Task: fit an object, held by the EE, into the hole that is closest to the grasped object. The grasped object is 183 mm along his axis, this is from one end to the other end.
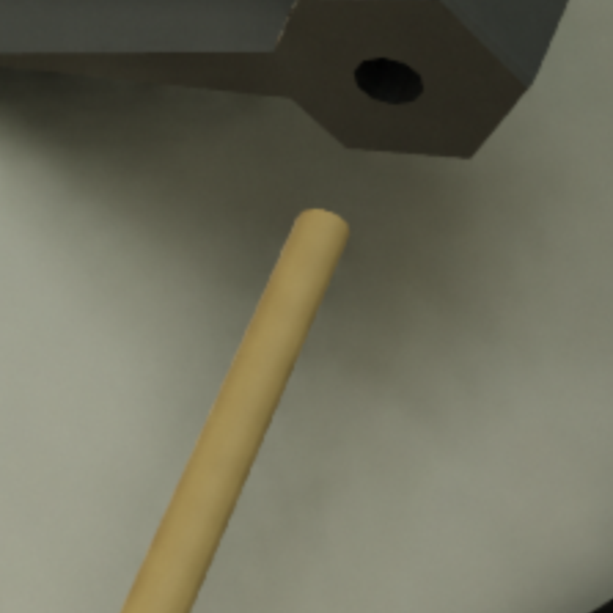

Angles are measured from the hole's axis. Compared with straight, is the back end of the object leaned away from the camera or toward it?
Toward the camera
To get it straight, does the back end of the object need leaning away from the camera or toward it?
Away from the camera
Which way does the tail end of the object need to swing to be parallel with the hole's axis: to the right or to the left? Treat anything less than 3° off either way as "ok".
ok
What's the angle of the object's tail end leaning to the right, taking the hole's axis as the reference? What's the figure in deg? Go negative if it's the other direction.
+0.3
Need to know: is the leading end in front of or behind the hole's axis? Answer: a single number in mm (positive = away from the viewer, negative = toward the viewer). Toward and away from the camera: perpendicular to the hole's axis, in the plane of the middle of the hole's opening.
+4
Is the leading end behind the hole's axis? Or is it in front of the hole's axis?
behind
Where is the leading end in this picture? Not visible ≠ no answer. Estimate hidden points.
(322, 226)
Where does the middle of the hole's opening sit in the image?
(388, 81)
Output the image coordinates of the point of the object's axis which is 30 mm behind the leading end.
(181, 552)
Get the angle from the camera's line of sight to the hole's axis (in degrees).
55.8°
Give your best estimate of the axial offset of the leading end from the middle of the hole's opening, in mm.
11 mm
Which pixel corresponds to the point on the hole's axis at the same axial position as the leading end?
(334, 202)
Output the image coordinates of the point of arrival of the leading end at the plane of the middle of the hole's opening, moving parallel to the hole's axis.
(374, 109)
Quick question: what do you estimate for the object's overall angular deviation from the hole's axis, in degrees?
5.2°
